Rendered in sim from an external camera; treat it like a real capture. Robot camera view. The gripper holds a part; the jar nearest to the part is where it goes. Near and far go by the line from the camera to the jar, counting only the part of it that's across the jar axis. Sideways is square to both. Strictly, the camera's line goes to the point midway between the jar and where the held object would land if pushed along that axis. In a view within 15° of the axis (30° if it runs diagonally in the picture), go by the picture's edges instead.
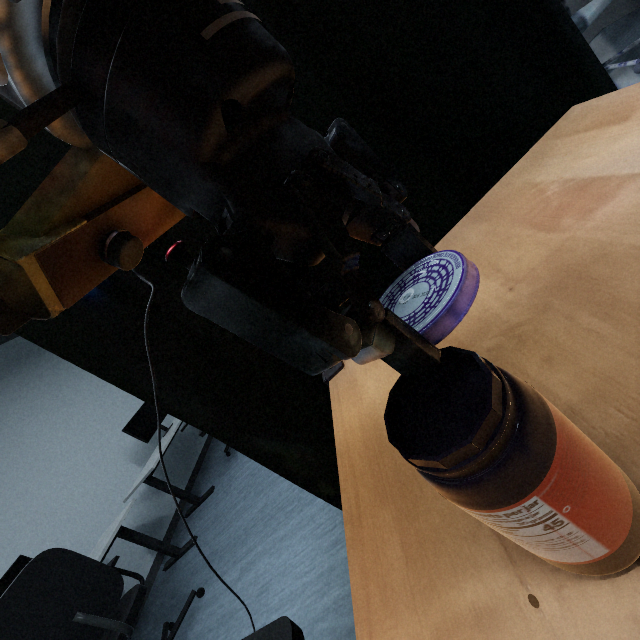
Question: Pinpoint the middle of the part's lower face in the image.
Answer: (420, 308)

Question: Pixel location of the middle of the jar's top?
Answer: (430, 397)

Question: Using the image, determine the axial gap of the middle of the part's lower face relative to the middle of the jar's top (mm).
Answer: 19 mm

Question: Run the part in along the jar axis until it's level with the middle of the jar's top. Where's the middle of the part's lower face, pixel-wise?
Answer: (442, 327)

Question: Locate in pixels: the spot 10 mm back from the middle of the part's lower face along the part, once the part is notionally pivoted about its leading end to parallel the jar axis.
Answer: (408, 297)

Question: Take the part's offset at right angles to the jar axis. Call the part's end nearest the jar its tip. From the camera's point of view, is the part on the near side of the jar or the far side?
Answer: The far side.

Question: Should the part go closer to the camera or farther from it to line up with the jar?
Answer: Closer

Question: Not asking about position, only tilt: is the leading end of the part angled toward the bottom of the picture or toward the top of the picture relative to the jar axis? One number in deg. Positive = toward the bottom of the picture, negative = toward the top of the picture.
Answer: -1
